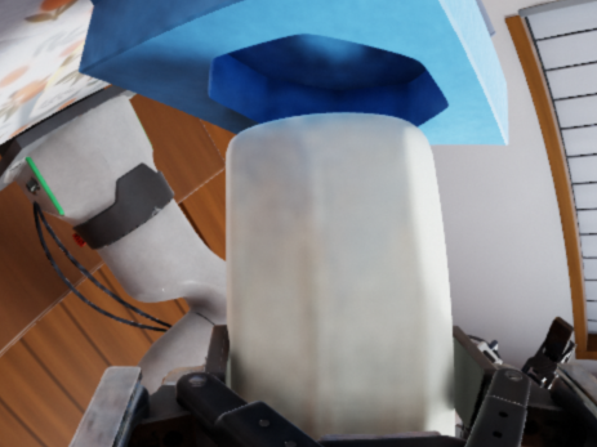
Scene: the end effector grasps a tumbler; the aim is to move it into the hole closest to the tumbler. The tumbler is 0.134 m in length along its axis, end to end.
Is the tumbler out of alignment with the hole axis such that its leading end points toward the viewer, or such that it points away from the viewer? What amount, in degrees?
toward, 7 deg
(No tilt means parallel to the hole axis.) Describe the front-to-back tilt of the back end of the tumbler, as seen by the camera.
Leaning away from the camera
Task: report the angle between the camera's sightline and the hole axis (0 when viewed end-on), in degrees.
66 deg
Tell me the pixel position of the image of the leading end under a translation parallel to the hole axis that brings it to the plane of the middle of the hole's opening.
[326, 118]
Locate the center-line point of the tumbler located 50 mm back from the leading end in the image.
[335, 282]
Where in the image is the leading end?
[324, 135]
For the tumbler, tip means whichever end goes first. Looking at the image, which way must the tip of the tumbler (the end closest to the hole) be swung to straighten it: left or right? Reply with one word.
right
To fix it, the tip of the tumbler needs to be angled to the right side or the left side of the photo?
It needs to be angled to the right side.
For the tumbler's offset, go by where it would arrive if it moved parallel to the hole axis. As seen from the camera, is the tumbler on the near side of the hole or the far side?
far
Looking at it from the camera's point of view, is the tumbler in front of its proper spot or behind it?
behind
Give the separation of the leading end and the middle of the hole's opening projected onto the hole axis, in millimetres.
6.0 mm
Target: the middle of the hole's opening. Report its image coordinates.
[325, 96]
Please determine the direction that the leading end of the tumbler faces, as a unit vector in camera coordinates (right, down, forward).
[-0.08, -0.98, -0.20]
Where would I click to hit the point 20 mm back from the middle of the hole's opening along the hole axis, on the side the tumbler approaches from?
[320, 158]
